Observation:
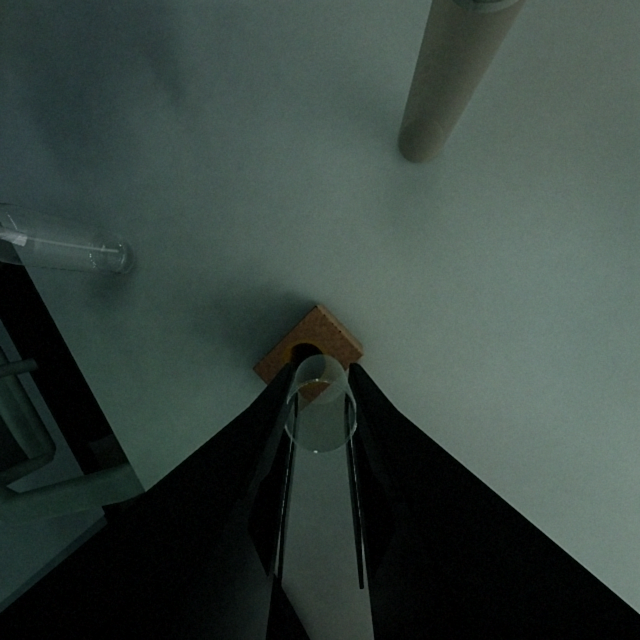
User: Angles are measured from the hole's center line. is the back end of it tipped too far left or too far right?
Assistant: right
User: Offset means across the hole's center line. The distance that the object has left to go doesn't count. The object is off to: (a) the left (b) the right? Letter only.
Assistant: b
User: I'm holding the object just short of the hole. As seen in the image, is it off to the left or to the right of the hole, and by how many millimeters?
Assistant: To the right, 13 mm
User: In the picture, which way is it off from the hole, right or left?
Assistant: right
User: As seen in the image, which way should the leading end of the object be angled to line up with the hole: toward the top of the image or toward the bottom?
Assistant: top
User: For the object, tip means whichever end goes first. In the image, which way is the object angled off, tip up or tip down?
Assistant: Tip down
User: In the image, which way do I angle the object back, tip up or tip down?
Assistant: Tip up
